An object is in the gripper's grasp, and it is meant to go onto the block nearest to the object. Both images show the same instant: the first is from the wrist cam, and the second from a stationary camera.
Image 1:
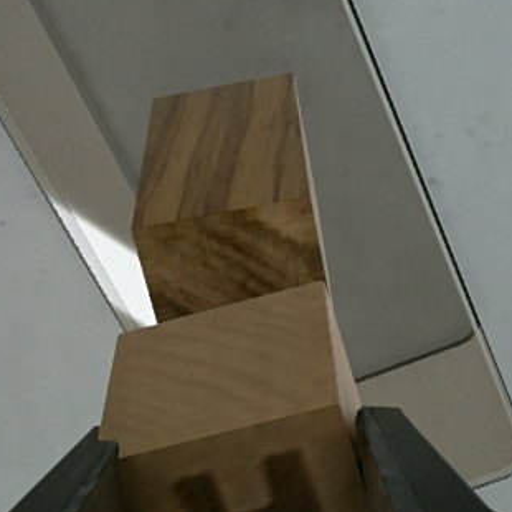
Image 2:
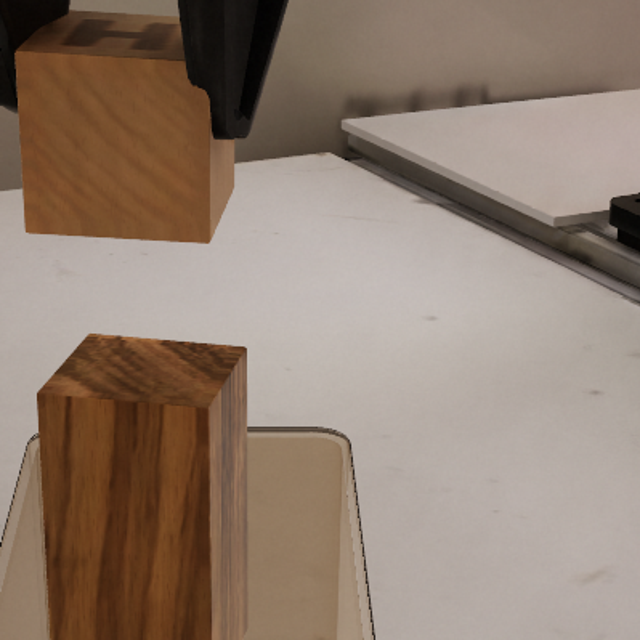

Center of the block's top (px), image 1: [238, 291]
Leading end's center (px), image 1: [249, 392]
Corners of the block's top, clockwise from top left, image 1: [128, 228], [311, 195], [340, 350], [170, 379]
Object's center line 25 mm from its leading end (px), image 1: [250, 506]
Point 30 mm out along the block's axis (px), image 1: [239, 398]
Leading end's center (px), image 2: [134, 210]
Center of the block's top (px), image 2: [145, 368]
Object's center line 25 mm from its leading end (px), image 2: [130, 62]
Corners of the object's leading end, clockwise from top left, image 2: [64, 178], [235, 188], [210, 245], [24, 234]
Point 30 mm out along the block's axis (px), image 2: [141, 200]
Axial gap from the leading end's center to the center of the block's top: 2.79 cm
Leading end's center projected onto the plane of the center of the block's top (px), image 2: [138, 365]
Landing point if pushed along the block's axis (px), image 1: [247, 293]

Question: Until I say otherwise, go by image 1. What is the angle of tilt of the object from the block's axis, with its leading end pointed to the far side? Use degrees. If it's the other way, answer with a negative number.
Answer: 1

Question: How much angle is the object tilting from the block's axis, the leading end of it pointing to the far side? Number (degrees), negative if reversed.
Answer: 1

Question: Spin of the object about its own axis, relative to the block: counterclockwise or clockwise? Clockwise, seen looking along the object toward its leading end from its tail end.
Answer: Counterclockwise

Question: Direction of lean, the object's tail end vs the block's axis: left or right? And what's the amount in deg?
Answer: Left, 1°

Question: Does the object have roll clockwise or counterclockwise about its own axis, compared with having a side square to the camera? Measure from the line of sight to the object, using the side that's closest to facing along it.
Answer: Counterclockwise

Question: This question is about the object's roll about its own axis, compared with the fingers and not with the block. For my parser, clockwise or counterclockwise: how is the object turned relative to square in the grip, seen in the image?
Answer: counterclockwise

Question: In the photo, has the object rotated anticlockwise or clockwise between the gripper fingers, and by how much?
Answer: It has rotated 13° anticlockwise between the fingers.

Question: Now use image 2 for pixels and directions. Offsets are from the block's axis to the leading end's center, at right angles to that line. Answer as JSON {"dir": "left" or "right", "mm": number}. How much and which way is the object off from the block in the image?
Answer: {"dir": "left", "mm": 1.1}
